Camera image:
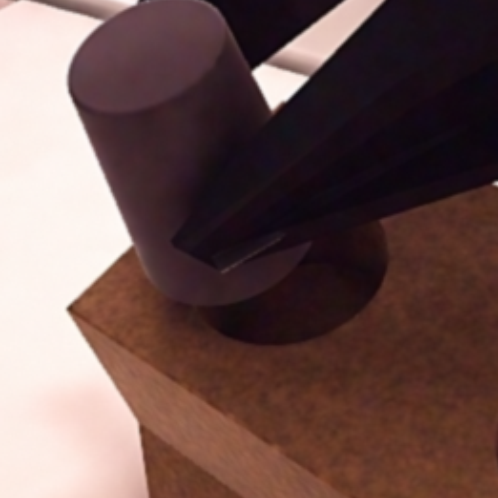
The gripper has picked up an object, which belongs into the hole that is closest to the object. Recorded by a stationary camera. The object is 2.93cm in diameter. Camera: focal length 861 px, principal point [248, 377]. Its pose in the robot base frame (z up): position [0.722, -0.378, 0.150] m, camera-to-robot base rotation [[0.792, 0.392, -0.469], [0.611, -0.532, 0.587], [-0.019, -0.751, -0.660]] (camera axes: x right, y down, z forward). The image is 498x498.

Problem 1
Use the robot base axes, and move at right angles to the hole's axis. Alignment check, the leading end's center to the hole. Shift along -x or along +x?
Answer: +x
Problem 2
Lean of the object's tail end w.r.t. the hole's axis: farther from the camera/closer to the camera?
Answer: closer
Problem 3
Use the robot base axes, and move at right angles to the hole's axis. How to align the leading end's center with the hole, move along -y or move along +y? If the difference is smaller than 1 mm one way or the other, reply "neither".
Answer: +y
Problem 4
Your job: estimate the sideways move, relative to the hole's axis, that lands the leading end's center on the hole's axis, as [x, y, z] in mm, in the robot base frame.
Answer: [7.4, 3.1, 1.1]
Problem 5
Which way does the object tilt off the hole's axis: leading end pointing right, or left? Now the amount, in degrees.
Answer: right, 4.0°
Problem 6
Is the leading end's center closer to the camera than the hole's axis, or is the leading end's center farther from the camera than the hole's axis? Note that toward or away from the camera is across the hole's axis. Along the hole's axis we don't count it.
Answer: farther
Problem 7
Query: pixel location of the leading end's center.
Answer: [227, 229]
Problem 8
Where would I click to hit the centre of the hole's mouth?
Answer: [285, 261]
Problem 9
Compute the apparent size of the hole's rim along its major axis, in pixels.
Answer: 206 px
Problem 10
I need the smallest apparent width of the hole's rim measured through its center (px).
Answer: 152 px
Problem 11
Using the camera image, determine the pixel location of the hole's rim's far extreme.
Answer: [262, 193]
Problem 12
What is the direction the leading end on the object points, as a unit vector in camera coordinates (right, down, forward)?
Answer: [0.28, 0.49, 0.82]
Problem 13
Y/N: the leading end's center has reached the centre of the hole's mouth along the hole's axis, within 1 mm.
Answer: no
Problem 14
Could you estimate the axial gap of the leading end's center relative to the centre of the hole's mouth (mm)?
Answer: 7.7 mm
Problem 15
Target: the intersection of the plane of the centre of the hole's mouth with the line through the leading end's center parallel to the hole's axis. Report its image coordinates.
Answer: [238, 260]
